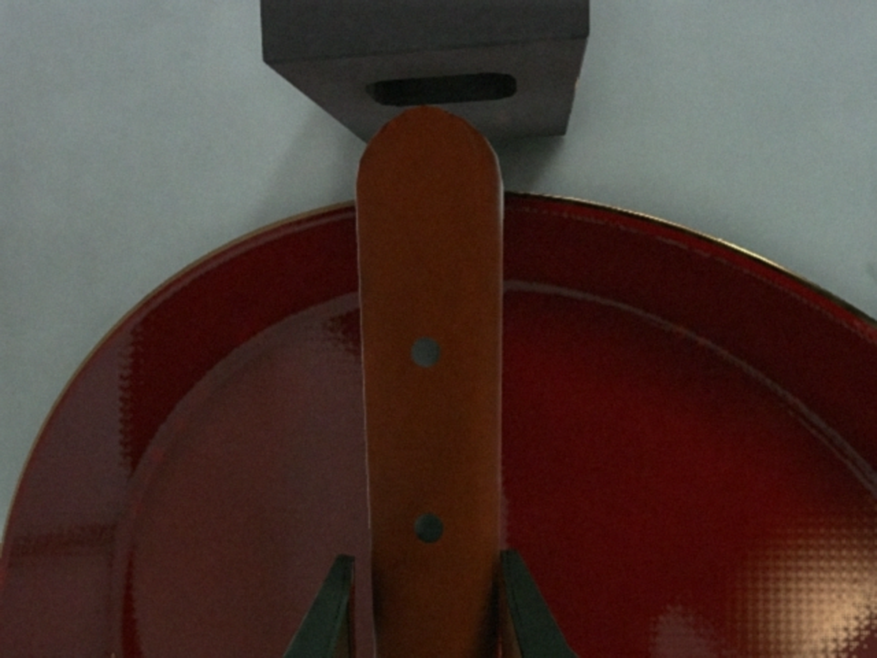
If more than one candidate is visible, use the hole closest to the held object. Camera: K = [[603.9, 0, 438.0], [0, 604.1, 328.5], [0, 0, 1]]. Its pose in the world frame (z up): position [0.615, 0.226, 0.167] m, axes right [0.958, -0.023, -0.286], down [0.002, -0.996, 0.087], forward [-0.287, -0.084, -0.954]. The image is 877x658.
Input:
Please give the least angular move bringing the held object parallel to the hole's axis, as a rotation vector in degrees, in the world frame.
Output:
[5, 0, -1]
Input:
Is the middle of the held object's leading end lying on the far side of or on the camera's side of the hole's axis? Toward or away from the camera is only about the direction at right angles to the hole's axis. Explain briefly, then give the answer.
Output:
Leading end at (429, 120), hole at (441, 90)
Gap along the axis ≈ 7.5 mm
Pushed straight in, it lands at (428, 78)
Its miss has a component of 12.9 px towards the camera
Scale that way ≈ 1.67 px/mm
Offset = 12.9 / 1.67 = 7.7 mm
Final answer: camera's side
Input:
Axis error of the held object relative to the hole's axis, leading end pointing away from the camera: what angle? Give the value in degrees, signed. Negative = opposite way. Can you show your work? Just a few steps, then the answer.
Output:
Leading end at (429, 120)
50 mm back along its center line: (433, 389)
If it were straight, that would be at (435, 386)
The difference has a component of 4.2 px towards the camera
At about 0.96 px/mm, that's 4.2 / 0.96 = 4.4 mm
Its tail end leans asin(4.4 / 50) = 5° that way, so its leading end points away from the camera
Final answer: 5
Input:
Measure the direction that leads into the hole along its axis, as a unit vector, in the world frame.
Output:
[0.00, 1.00, 0.00]
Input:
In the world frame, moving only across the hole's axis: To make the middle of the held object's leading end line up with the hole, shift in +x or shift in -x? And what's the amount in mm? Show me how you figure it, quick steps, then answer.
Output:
Move right ≈ 2.6 mm, along [0.96, 0.00, -0.28]
Move away from the camera ≈ 7.7 mm, along [-0.28, 0.00, -0.96]
x: 2.6 × 0.96 + 7.7 × -0.28 = 0.3 mm
Final answer: 0.3 mm +x
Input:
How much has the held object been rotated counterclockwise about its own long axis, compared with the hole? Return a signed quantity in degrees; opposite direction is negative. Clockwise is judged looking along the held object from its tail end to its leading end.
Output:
0
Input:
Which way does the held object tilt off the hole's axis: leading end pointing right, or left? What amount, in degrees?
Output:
0°
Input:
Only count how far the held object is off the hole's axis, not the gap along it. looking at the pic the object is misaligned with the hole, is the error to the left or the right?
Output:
to the left
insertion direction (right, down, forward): [-0.02, -1.00, -0.08]
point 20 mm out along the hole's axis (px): (444, 193)
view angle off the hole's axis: 73°
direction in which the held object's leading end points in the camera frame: [-0.02, -1.00, 0.00]
